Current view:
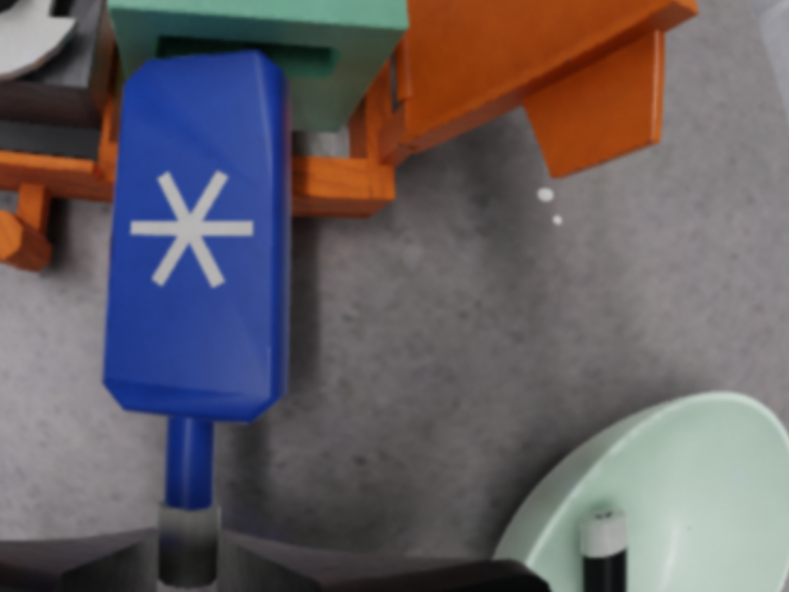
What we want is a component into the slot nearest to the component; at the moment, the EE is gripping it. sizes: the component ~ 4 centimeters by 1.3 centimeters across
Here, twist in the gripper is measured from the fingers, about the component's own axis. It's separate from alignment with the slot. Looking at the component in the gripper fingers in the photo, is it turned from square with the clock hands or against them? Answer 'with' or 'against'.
against

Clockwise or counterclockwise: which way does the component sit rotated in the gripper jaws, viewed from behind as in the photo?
Counterclockwise

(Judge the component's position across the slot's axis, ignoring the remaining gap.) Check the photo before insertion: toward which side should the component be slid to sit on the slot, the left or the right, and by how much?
The right, 9 mm

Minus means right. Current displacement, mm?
9 mm

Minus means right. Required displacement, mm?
-9 mm

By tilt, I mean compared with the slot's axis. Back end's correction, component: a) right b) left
b

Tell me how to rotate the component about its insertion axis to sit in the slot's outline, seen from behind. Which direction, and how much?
Clockwise, 19 degrees

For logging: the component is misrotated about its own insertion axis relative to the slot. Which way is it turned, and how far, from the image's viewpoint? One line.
counterclockwise 19 degrees

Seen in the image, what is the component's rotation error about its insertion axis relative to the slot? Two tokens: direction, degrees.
anticlockwise 19
